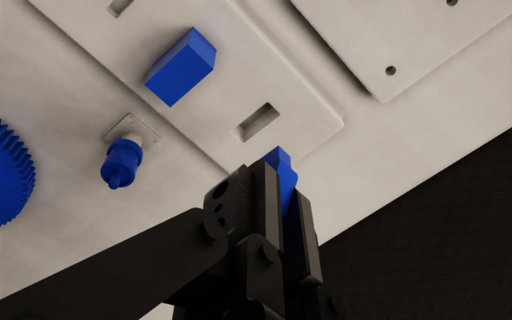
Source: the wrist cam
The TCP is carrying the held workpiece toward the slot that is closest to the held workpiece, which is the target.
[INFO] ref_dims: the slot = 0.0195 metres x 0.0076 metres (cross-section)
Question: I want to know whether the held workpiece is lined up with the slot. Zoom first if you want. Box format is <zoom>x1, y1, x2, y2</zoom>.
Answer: <zoom>190, 70, 350, 230</zoom>
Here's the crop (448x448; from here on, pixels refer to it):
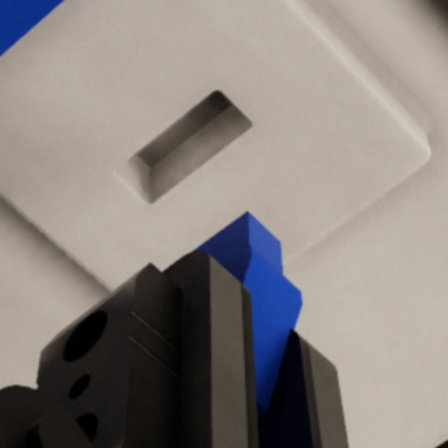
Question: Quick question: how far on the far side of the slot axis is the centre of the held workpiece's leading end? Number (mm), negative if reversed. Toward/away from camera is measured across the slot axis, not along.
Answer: +2.0
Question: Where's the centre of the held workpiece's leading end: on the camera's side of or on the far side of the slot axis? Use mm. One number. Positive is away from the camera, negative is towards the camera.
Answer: +2.0
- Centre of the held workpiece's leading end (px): (208, 267)
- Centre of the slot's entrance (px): (182, 148)
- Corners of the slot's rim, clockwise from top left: (112, 171), (217, 88), (253, 125), (149, 205)
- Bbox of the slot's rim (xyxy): [112, 88, 253, 205]
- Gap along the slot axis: 25.6 mm
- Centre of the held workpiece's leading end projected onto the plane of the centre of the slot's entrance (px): (205, 161)
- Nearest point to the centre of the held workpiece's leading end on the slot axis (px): (182, 254)
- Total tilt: 1.2°
